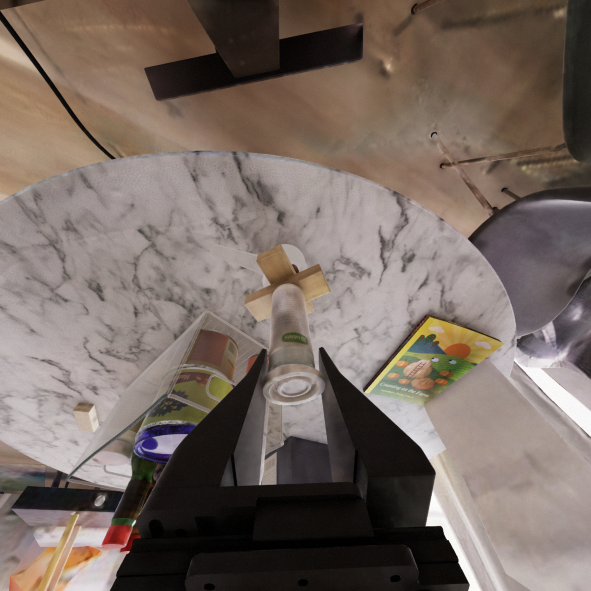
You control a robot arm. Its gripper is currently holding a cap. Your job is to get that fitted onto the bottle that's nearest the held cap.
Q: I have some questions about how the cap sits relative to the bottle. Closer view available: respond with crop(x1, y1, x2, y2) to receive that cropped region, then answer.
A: crop(250, 320, 350, 420)
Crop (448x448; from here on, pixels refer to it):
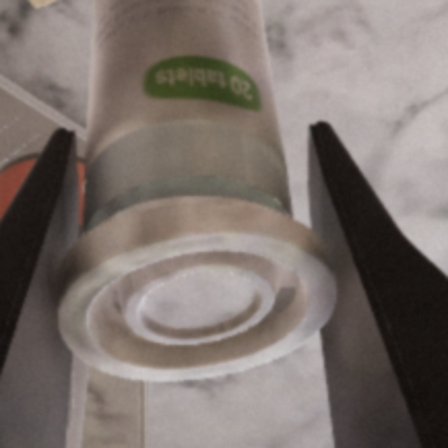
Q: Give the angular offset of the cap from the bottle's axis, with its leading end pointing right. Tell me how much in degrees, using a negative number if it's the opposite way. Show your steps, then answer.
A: Leading end at (194, 264)
10 mm back along its center line: (196, 341)
If it were straight, that would be at (198, 338)
The difference has a component of 2.2 px left
At about 8.52 px/mm, that's 2.2 / 8.52 = 0.3 mm
Its tail end leans asin(0.3 / 10) = 2° that way, so its leading end points right
Answer: 2
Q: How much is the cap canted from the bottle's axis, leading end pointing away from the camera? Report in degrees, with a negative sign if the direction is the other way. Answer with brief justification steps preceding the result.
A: If it were straight, the cap would be seen about 55° from end-on
It's seen about 57° from end-on
Its tail end leans 57 - 55 = 2° away from the camera, so its leading end points towards the camera
Answer: -2
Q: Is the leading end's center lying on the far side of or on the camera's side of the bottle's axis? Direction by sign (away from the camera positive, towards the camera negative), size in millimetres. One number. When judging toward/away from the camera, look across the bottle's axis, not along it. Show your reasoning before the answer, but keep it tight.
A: Leading end at (194, 264), bottle at (189, 246)
Gap along the axis ≈ 4.1 mm
Pushed straight on, it lands at (193, 236)
Its miss has a component of 10.2 px towards the camera
Scale that way ≈ 4.85 px/mm
Offset = 10.2 / 4.85 = 2.1 mm
Answer: -2.1
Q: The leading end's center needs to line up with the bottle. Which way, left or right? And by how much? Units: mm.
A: 0.6 mm left
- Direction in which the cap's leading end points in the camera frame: [-0.03, -0.60, 0.80]
